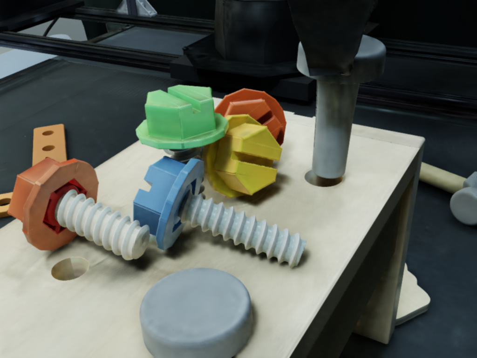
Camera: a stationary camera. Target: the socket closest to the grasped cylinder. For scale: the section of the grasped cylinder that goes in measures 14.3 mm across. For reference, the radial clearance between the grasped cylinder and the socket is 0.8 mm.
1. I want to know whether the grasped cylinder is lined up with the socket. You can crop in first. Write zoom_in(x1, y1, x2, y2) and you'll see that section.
zoom_in(230, 60, 400, 230)
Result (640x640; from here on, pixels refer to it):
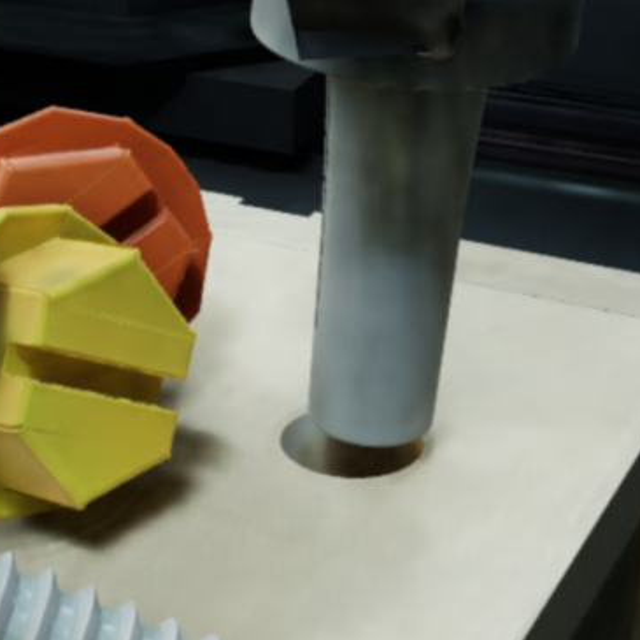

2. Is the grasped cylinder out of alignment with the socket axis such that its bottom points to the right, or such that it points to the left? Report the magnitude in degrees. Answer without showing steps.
left, 3°

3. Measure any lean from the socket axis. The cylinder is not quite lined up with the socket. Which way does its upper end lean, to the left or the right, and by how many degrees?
To the right, 3°

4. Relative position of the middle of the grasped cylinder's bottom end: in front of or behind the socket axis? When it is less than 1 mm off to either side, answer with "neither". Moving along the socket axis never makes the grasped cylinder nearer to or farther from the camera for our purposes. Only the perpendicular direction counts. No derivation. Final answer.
neither
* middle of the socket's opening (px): [351, 440]
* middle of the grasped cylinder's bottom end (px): [369, 416]
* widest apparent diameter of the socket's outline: 143 px
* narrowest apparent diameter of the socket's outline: 72 px
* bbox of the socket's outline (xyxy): [280, 405, 423, 477]
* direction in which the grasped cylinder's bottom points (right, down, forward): [-0.01, 0.85, 0.52]
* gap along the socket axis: 3.4 mm
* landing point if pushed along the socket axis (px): [368, 442]
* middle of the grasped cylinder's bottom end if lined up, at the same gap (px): [352, 414]
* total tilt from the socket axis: 3°
